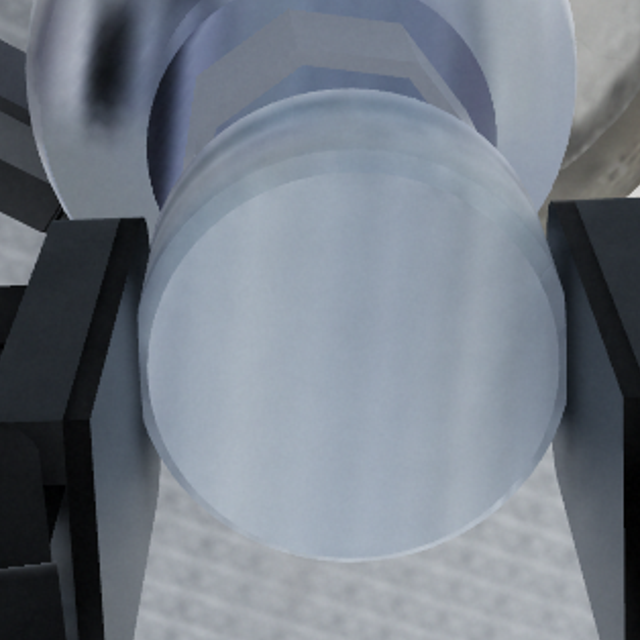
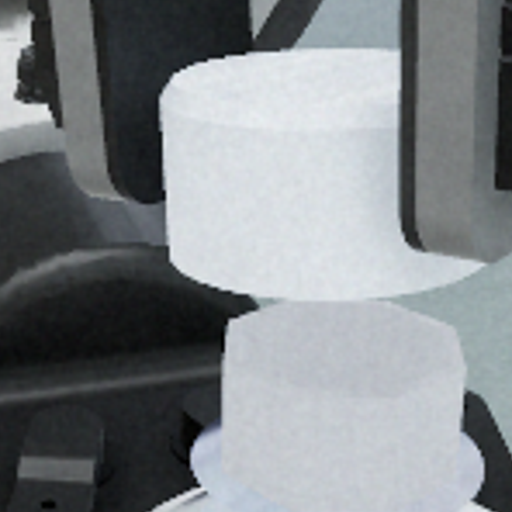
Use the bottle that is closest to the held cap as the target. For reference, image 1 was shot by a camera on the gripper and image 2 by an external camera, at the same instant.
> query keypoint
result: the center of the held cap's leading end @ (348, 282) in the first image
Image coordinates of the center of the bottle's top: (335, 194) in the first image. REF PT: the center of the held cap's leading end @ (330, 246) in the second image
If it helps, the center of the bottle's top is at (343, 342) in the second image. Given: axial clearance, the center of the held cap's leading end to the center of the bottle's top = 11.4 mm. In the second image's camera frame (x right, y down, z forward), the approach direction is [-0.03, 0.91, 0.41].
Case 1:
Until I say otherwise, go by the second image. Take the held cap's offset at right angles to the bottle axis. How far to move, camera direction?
2.8 mm away from the camera.

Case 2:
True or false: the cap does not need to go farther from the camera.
False

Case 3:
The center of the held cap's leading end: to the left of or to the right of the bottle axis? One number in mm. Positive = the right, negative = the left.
-1.7

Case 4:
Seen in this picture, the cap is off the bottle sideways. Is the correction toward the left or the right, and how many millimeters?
Toward the right, 1.7 mm

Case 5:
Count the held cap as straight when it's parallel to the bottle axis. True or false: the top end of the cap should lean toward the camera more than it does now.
True

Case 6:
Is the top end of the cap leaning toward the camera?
No

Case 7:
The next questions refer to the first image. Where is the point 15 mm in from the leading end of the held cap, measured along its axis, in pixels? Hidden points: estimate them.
(353, 360)

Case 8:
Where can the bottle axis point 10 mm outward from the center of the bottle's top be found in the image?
(345, 236)

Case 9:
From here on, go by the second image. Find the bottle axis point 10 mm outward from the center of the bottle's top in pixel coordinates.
(347, 251)

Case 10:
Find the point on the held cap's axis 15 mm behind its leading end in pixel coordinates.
(328, 92)

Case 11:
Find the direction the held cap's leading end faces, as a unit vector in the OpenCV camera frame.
[0.02, 0.93, 0.38]

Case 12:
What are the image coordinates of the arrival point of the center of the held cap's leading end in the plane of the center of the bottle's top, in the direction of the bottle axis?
(326, 352)

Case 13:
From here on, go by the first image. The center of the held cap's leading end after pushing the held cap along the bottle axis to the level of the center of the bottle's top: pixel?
(336, 231)

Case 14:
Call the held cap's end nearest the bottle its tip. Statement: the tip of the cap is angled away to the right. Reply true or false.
true

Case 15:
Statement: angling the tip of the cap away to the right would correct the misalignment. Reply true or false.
false
